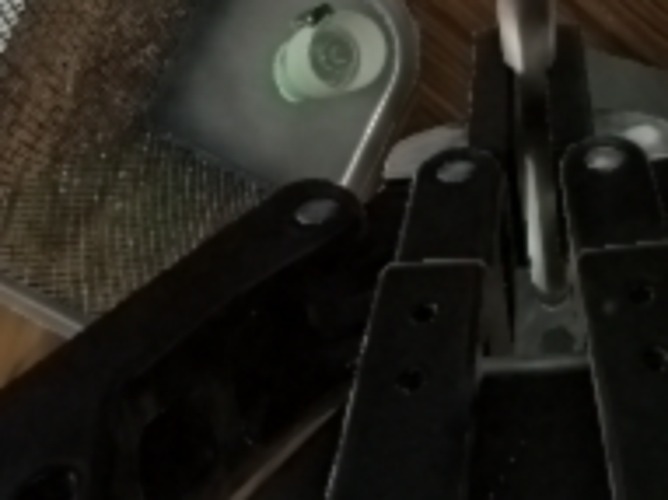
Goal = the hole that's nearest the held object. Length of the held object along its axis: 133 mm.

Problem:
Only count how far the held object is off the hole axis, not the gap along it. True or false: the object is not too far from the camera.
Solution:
False
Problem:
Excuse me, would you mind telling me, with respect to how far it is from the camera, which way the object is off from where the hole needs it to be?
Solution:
Too far from the camera
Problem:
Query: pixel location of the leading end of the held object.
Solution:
(553, 297)
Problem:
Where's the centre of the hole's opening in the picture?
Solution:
(557, 344)
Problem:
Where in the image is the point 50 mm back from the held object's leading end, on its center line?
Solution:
(543, 192)
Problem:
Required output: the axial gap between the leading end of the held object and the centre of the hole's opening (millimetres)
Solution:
21 mm
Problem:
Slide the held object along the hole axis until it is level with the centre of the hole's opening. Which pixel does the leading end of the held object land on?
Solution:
(556, 332)
